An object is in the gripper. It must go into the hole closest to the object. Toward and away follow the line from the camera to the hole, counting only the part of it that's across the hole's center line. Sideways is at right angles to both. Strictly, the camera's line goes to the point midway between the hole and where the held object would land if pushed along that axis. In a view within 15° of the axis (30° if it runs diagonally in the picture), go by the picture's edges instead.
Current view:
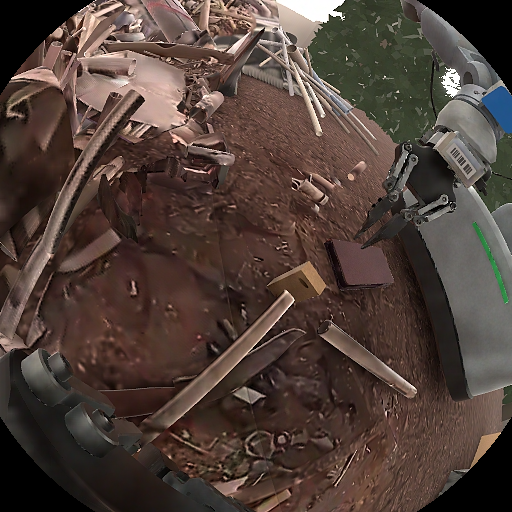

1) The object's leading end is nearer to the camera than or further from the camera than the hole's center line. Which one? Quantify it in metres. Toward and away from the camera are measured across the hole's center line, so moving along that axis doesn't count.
Further, 0.0035 m
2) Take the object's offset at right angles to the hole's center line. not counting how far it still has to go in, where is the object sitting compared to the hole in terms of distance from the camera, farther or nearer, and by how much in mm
farther, 3.5 mm
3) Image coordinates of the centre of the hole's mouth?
(303, 282)
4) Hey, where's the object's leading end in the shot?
(289, 295)
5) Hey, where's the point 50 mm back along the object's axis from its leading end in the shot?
(255, 331)
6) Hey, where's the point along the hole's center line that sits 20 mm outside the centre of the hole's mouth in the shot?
(292, 295)
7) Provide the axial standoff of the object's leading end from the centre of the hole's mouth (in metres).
0.0194 m
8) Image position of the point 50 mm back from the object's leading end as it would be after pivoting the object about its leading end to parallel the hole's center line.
(255, 332)
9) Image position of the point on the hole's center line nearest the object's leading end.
(293, 295)
